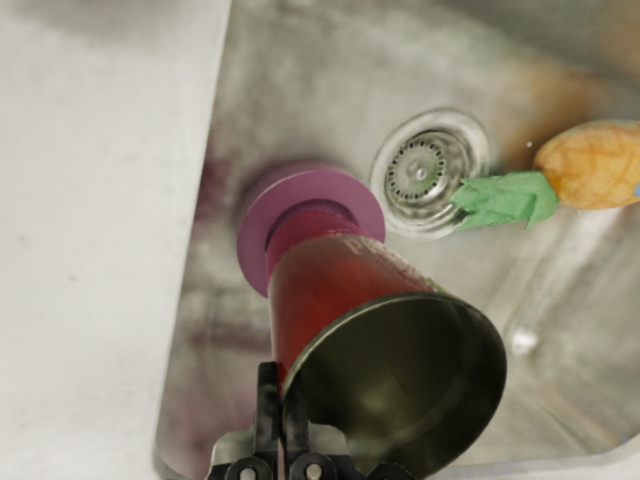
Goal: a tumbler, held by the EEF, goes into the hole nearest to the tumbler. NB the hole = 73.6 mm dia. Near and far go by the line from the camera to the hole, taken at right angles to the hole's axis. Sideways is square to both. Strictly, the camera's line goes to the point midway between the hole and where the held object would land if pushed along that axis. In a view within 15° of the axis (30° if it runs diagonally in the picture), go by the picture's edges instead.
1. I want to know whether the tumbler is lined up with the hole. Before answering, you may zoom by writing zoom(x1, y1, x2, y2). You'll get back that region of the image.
zoom(170, 110, 540, 480)
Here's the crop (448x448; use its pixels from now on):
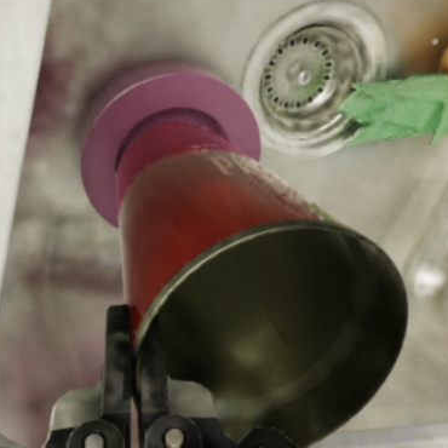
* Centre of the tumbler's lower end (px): (175, 177)
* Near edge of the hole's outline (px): (149, 114)
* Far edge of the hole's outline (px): (197, 206)
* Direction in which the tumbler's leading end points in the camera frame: [-0.23, -0.33, 0.91]
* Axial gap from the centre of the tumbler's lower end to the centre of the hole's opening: 17.0 mm
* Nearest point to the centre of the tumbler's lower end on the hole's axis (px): (182, 176)
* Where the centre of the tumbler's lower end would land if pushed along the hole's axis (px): (168, 164)
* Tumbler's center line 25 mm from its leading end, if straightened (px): (186, 200)
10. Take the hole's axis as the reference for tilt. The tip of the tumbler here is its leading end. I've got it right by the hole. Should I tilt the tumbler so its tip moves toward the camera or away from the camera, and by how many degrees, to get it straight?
Tip toward the camera, 7°
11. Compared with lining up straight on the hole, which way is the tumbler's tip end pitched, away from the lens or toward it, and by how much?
Away from the lens, 7°
